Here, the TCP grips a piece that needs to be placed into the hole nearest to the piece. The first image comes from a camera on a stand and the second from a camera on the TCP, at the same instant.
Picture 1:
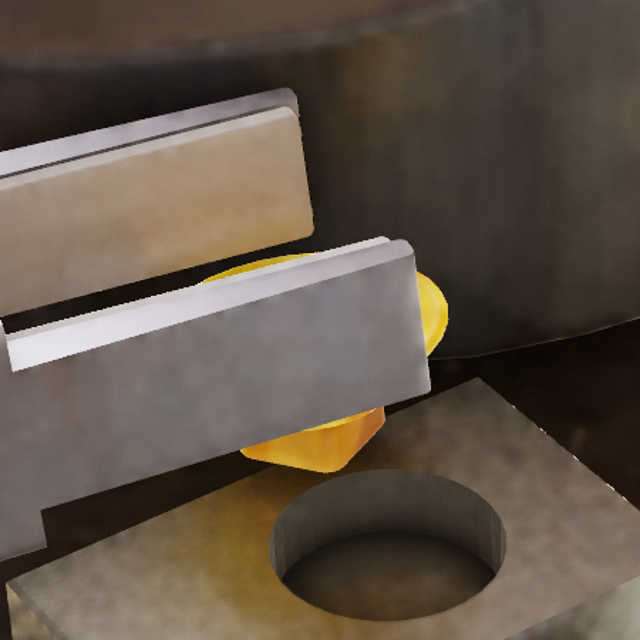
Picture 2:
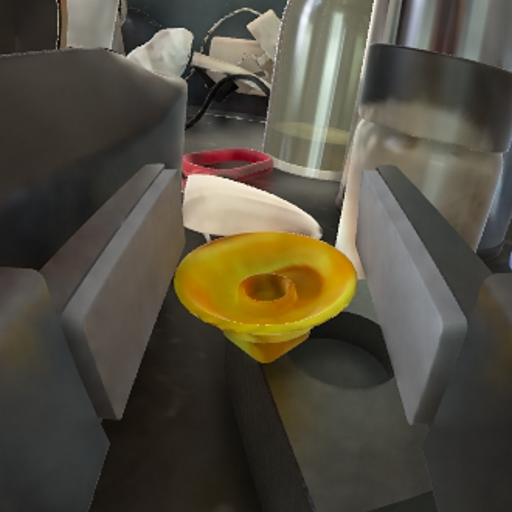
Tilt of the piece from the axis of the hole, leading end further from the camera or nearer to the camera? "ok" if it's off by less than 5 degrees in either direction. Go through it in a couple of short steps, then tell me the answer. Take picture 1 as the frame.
If it were straight, the piece would be seen about 52° from end-on
It's seen about 59° from end-on
Its rear end leans 59 - 52 = 7° further from the camera, so its leading end points nearer to the camera
=> nearer
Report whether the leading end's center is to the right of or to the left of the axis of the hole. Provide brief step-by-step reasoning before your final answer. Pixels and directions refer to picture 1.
Leading end at [313, 438], hole at [387, 543]
Gap along the axis ≈ 3.6 mm
Pushed straight in, it lands at [314, 460]
Its miss has a component of 69.9 px to the left
Scale that way ≈ 7.95 px/mm
Offset = 69.9 / 7.95 = 8.8 mm
=> left
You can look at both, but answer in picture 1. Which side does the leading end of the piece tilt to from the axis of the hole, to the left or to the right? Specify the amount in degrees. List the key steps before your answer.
Leading end at [313, 438]
10 mm back along its center line: [304, 370]
If it were straight, that would be at [310, 375]
The difference has a component of 5.2 px to the left
At about 7.96 px/mm, that's 5.2 / 7.96 = 0.7 mm
Its rear end leans asin(0.7 / 10) = 4° that way, so its leading end points to the right
=> 4 degrees right
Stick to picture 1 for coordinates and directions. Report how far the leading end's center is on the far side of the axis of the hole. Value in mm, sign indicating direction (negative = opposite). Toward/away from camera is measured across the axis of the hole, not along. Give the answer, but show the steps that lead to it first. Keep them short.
Picture 1: leading end at [313, 438], hole at [387, 543]
Picture 2: leading end at [266, 335], hole at [343, 345]
Let g be the gap along the axis, d the offset away from picture 1's camera, and s the offset to the right in picture 1
s ≈ -8.8 mm
In picture 1 it looks 13.6 mm out along the axis: 0.77 g + 0.64 d + 0.01 s = 13.6
In picture 2 it looks -17.0 mm across the axis (right is positive): -1.0 d - 0.02 s = -17.0
Solving: g = 3.5 mm, d = 17.2 mm
=> 17.2
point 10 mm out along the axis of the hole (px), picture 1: [385, 480]
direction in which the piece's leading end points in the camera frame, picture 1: [0.14, 0.85, 0.51]
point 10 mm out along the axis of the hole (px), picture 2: [353, 312]
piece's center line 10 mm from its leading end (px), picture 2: [266, 299]
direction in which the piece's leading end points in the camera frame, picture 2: [-0.01, 0.91, 0.41]
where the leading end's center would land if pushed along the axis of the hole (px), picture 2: [264, 346]
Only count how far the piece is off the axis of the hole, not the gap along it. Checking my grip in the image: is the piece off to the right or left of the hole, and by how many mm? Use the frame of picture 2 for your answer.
Left, 17.9 mm
